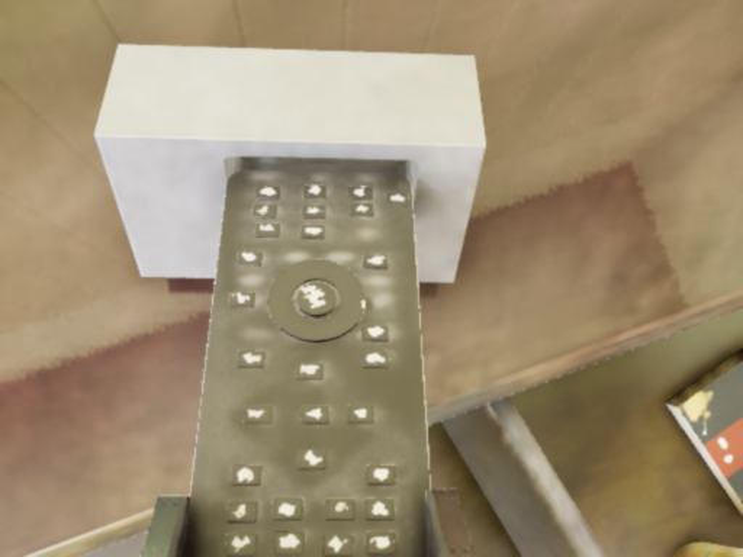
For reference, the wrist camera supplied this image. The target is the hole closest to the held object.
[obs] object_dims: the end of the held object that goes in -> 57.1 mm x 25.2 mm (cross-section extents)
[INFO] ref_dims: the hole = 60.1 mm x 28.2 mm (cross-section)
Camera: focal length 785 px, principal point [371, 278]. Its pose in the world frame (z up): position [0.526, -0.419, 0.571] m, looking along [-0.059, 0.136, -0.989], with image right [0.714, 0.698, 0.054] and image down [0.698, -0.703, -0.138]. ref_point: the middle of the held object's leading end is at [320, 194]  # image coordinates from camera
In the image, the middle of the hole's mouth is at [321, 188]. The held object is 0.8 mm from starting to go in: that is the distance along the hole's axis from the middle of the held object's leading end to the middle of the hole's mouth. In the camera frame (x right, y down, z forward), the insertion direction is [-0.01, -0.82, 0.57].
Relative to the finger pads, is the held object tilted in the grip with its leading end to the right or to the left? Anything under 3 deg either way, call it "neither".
neither

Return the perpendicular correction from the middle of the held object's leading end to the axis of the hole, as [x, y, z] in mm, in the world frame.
[-0.2, 1.1, 1.7]

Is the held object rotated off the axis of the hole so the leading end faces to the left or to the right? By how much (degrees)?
0 deg

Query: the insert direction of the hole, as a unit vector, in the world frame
[-0.61, 0.65, -0.46]

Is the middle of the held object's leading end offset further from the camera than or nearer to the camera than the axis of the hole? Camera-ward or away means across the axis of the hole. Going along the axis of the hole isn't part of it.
further

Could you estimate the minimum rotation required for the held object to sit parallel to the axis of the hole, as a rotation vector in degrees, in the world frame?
[0, 0, 0]

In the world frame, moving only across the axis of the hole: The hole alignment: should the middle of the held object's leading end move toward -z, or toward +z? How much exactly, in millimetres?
+z, 2 mm

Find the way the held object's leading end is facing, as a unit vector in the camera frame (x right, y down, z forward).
[-0.02, -0.82, 0.57]

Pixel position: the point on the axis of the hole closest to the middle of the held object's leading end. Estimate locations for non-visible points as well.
[321, 190]

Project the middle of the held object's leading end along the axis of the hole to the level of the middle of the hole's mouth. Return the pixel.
[320, 192]

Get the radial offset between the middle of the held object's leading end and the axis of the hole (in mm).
2 mm
